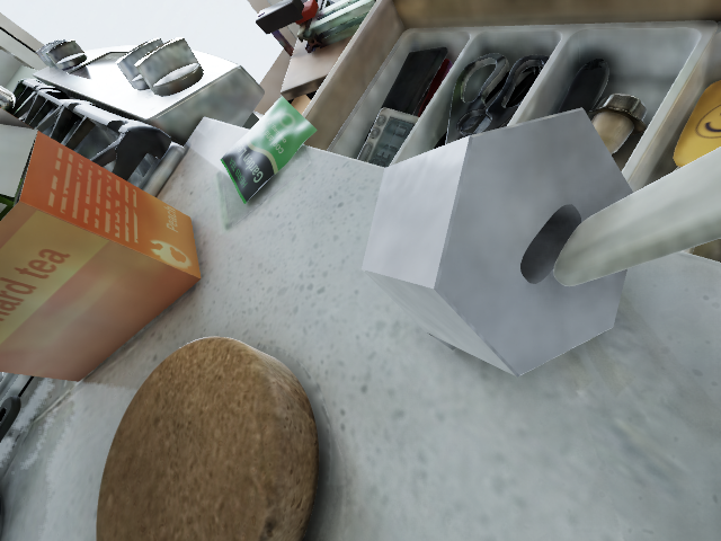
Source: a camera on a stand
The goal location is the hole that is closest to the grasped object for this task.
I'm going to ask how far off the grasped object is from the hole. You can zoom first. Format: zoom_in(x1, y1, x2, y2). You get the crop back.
zoom_in(441, 120, 721, 400)
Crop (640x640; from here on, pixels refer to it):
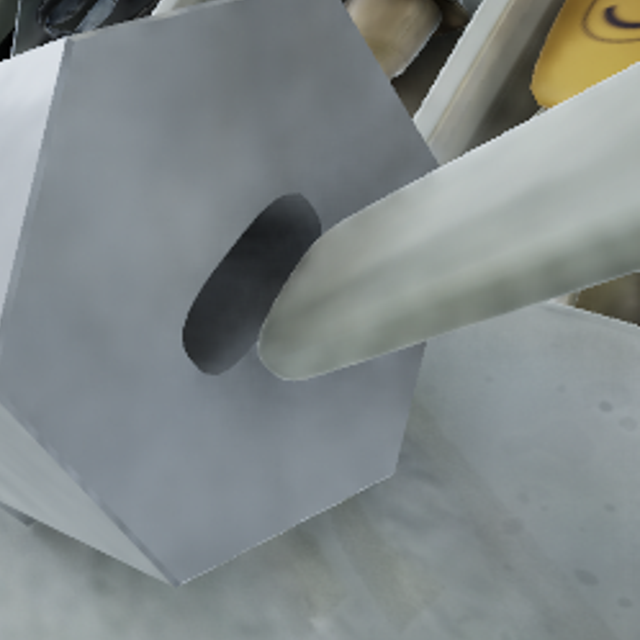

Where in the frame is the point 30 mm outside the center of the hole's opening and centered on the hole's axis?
[626, 297]

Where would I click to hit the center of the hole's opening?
[253, 283]

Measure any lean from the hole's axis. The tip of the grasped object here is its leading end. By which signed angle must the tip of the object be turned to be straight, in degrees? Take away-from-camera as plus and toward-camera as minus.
-11°

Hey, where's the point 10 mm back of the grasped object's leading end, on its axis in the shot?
[388, 269]

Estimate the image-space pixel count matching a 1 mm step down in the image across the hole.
10.0

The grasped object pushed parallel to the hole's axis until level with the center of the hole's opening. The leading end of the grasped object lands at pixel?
[232, 303]

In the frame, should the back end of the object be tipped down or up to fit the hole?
down

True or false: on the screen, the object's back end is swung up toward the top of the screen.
True

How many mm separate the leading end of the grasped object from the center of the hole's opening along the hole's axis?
7 mm

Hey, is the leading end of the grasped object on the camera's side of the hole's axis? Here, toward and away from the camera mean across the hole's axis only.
Yes

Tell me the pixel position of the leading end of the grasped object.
[299, 308]

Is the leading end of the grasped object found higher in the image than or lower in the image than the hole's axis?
Lower

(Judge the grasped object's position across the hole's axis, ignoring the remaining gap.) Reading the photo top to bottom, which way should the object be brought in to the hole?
Toward the top

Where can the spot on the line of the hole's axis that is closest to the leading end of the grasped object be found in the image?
[321, 285]
